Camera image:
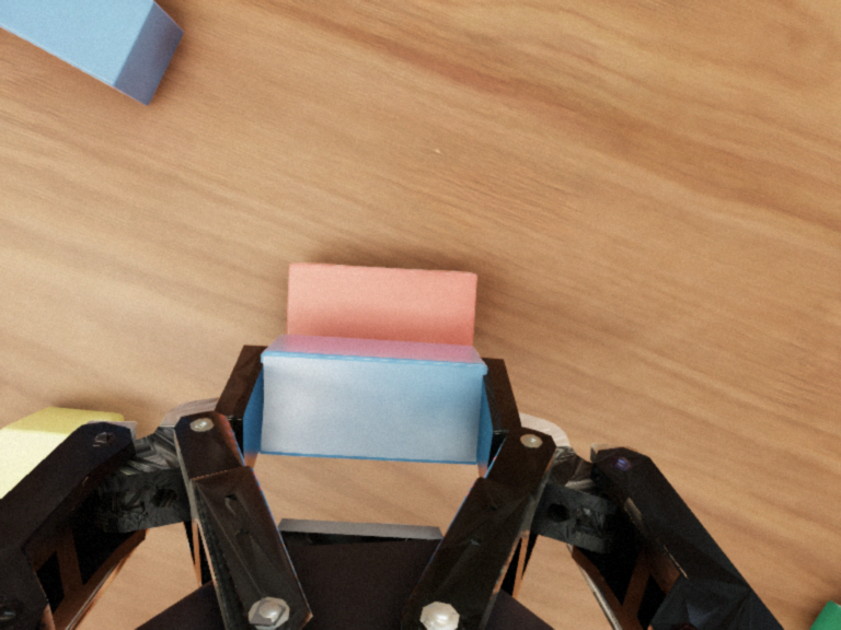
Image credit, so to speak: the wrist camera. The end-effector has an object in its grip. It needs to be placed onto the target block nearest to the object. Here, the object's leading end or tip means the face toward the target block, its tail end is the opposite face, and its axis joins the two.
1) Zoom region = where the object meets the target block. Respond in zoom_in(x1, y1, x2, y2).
zoom_in(140, 120, 550, 530)
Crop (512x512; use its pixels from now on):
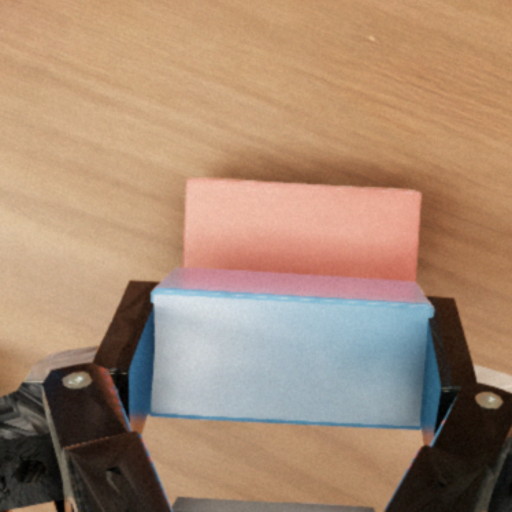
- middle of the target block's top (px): x=300, y=241
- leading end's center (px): x=293, y=329
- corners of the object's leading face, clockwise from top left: x=172, y=265, x=419, y=280, x=410, y=391, x=167, y=379
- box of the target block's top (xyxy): [180, 178, 421, 303]
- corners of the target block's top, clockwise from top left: x=184, y=178, x=421, y=190, x=414, y=303, x=180, y=292
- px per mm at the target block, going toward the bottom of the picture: 3.9
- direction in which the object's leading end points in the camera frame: [-0.05, -0.12, 0.99]
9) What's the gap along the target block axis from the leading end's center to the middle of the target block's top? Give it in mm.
Can't tell exactly when looking along the axis: roughly 0 to 22 mm. A side view would settle it.
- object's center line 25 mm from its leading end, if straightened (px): x=288, y=352
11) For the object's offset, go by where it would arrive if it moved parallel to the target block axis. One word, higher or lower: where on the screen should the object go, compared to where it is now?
higher
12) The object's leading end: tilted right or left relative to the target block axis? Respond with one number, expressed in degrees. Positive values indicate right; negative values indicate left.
-1
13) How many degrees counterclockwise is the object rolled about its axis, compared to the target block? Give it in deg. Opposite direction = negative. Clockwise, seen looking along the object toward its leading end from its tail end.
-1
